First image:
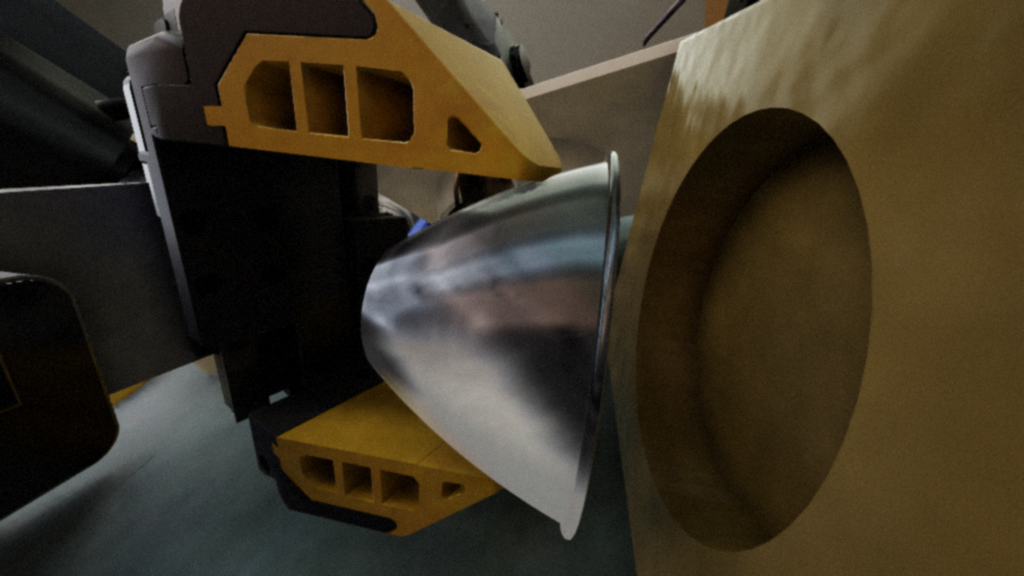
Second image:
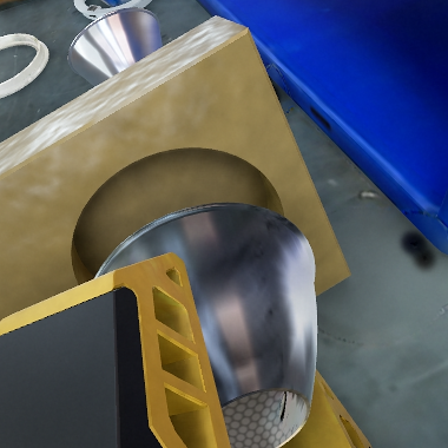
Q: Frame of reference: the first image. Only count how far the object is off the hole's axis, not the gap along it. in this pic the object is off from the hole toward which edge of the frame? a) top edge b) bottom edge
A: b
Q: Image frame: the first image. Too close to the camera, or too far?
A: Too far.
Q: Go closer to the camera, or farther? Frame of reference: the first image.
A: Closer.
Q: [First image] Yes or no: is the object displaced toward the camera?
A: No
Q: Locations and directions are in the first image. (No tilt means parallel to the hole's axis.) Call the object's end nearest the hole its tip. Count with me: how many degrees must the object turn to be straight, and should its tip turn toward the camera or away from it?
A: 4 degrees, away from the camera.
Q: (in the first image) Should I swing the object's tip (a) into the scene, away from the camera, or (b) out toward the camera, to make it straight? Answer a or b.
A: a
